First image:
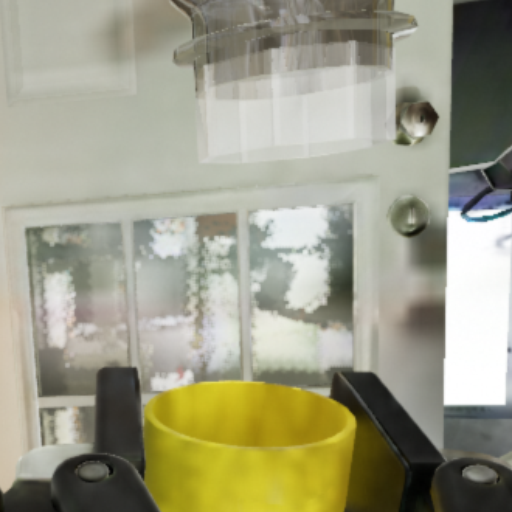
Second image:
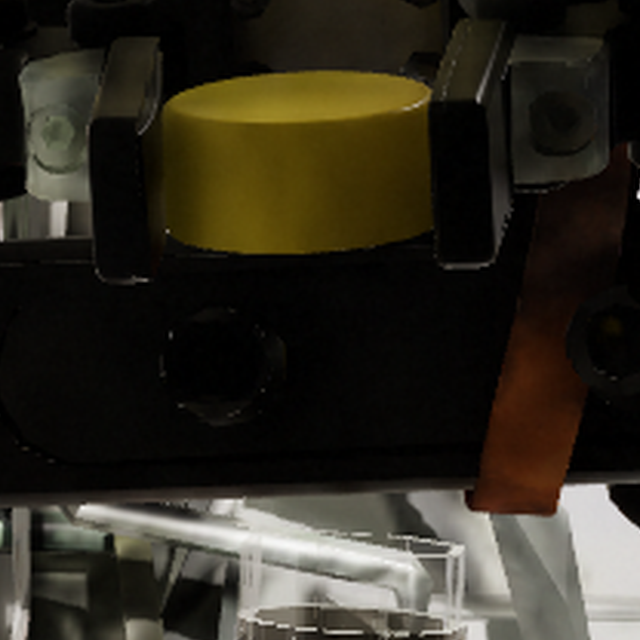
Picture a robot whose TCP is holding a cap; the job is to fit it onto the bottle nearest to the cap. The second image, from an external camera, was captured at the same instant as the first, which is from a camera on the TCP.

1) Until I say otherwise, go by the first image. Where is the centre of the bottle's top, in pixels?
(293, 152)
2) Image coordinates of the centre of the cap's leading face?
(248, 411)
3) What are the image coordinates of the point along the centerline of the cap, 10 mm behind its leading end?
(243, 467)
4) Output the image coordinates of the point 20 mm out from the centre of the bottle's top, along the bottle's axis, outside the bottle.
(296, 286)
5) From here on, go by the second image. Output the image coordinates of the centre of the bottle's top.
(354, 543)
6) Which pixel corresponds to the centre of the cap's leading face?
(305, 223)
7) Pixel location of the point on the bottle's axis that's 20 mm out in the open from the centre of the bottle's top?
(361, 384)
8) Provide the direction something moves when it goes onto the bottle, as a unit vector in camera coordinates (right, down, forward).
[-0.04, 0.99, 0.10]
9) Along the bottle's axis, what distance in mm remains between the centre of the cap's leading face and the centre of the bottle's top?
39.9 mm
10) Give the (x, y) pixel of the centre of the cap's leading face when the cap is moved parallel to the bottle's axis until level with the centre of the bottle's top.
(293, 543)
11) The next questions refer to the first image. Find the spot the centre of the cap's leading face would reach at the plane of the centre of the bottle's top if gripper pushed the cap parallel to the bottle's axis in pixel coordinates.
(240, 158)
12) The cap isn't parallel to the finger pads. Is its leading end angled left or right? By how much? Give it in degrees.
0.9 degrees left
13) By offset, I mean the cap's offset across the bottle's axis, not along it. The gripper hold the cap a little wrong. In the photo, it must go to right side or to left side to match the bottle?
Right side
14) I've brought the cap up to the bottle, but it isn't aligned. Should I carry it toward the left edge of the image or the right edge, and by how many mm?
The right edge, 7.9 mm
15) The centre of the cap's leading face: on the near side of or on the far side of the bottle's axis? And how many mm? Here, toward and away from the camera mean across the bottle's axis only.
Unclear from this view: somewhere between 7.0 mm to the near side and 4.0 mm to the far side. A closer look or another angle would help.
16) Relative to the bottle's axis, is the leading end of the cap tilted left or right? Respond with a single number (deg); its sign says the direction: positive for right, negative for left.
6.1
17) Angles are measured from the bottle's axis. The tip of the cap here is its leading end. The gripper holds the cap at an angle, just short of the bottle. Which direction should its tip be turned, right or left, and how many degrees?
Left, 6.1 degrees
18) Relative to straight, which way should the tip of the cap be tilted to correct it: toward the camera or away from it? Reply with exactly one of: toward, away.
away
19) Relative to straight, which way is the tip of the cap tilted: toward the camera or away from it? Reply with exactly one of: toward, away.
toward
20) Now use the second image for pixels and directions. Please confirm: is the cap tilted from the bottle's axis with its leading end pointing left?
no
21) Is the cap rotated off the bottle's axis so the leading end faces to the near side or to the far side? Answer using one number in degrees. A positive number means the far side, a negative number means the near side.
9.3
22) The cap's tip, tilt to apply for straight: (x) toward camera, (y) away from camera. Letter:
x
